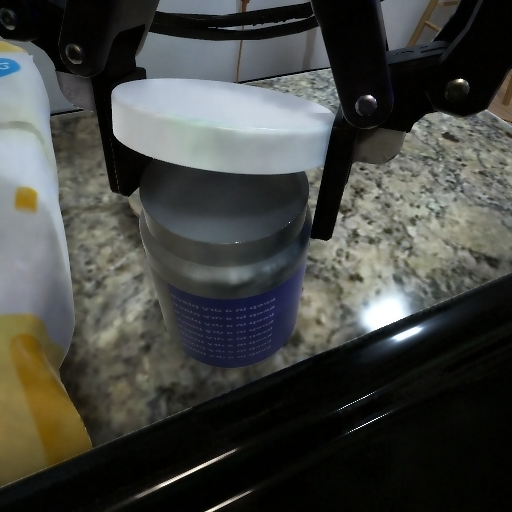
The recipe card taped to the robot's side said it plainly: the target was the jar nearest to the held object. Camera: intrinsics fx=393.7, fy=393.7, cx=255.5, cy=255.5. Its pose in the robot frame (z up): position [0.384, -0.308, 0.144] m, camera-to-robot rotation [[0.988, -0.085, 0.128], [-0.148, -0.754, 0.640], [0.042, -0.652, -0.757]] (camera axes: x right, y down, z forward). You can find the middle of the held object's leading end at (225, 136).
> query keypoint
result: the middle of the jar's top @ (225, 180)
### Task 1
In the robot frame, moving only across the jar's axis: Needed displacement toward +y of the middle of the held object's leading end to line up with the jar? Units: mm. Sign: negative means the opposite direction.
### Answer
0.5
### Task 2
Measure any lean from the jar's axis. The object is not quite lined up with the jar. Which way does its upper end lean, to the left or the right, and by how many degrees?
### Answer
To the right, 6°
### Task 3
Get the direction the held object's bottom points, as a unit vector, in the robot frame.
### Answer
[-0.13, -0.29, -0.95]
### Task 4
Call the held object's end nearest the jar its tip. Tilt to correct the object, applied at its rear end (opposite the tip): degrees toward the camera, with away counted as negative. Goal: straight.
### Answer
18°
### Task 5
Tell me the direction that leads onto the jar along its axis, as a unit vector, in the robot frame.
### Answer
[0.00, 0.00, -1.00]
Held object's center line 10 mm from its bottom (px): (228, 102)
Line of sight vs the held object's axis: 75 deg
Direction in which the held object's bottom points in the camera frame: [-0.13, 0.85, 0.51]
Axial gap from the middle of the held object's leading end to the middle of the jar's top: 17.2 mm
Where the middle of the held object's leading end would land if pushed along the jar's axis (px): (226, 181)
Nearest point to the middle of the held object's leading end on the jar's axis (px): (224, 136)
